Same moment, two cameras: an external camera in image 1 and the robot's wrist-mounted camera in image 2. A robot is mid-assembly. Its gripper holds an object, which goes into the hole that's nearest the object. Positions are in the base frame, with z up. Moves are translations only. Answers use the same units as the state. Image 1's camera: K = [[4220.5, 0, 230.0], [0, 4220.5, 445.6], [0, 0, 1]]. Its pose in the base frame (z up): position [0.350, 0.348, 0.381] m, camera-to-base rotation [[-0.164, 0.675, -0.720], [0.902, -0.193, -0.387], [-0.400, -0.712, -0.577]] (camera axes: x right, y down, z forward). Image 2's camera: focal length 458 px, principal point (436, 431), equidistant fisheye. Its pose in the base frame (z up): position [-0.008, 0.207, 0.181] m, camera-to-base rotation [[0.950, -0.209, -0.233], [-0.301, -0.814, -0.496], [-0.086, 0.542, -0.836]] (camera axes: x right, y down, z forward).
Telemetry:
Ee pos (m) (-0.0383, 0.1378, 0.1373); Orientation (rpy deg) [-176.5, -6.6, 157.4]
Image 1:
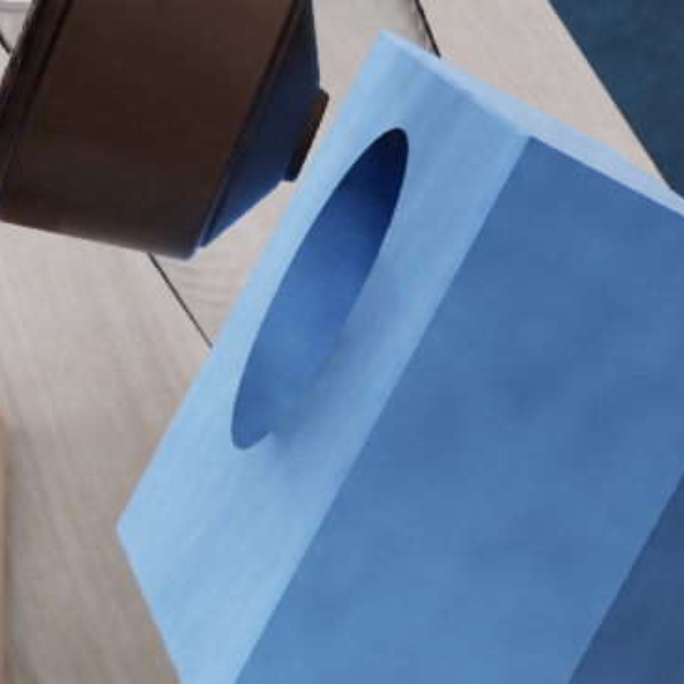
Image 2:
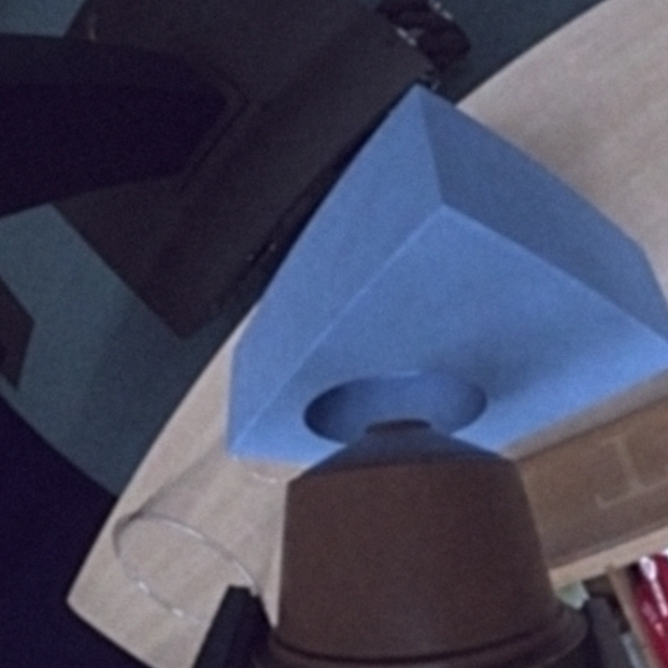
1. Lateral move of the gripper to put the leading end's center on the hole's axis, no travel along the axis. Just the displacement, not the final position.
(-0.0105, -0.0226, -0.0180)
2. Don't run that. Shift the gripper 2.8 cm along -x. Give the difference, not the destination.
(-0.0280, 0.0000, 0.0000)
